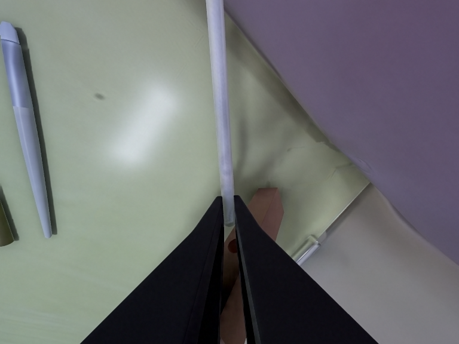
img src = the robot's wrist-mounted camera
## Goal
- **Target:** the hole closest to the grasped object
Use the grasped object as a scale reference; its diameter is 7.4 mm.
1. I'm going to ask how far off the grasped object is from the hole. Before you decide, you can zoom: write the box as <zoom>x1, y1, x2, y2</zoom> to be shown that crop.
<zoom>170, 190, 270, 290</zoom>
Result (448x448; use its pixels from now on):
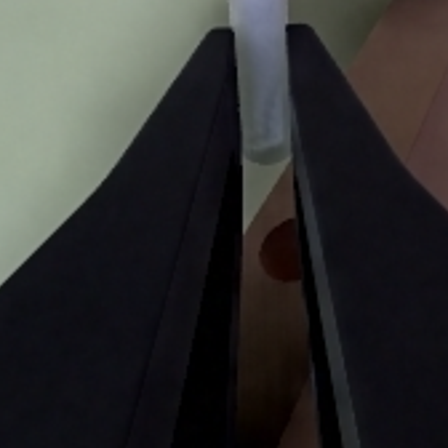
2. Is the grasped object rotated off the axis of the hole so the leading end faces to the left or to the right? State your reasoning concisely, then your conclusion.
Leading end at (268, 154)
20 mm back along its center line: (258, 19)
If it were straight, that would be at (218, 32)
The difference has a component of 42.5 px to the right
At about 7.81 px/mm, that's 42.5 / 7.81 = 5.4 mm
Its rear end leans asin(5.4 / 20) = 16° that way, so its leading end points to the left
Answer: left
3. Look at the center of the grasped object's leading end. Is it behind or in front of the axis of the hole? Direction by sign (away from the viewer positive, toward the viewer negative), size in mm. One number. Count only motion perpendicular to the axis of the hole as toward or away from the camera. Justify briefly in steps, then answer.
Leading end at (268, 154), hole at (296, 246)
Gap along the axis ≈ 13.0 mm
Pushed straight in, it lands at (297, 226)
Its miss has a component of 18.6 px away from the viewer
Scale that way ≈ 5.34 px/mm
Offset = 18.6 / 5.34 = 3.5 mm
Answer: 3.5
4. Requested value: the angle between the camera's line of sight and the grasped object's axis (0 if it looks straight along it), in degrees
56
